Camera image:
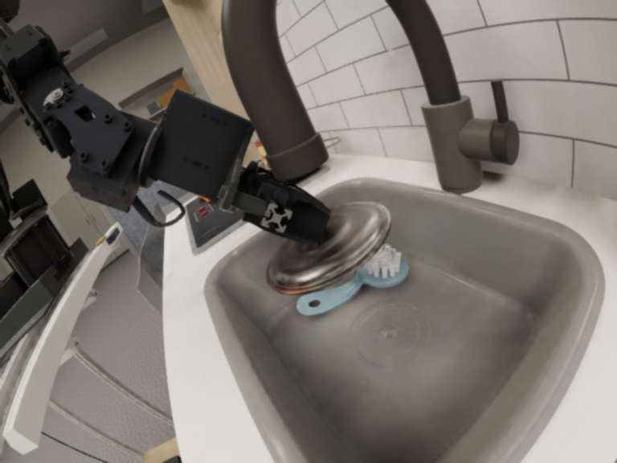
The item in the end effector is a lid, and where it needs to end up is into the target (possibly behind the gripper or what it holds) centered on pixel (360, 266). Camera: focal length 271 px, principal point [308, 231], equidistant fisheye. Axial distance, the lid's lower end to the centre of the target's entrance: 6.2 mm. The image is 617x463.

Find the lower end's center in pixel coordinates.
[325, 243]
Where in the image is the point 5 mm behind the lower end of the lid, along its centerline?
[322, 237]
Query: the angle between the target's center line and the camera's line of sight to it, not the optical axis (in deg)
51 deg
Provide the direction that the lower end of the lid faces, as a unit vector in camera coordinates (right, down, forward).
[0.49, 0.78, 0.38]
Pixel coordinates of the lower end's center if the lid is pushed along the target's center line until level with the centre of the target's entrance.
[329, 250]
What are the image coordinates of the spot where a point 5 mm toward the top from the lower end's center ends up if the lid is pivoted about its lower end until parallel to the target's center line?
[323, 237]
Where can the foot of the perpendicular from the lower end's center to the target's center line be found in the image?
[357, 258]
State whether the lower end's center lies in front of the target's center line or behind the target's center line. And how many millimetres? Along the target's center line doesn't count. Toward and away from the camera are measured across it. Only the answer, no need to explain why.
Behind, 28.4 mm
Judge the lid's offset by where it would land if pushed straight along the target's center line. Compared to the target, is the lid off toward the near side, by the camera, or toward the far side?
Toward the far side, 28.4 mm.
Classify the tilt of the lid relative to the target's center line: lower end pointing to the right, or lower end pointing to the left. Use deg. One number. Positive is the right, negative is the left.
6
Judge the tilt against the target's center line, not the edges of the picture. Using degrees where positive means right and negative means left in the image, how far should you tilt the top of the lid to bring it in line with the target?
6°
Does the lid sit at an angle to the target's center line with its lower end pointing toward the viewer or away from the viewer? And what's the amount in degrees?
Toward, 5 deg
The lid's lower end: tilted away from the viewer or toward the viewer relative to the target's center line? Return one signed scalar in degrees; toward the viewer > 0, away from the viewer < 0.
5
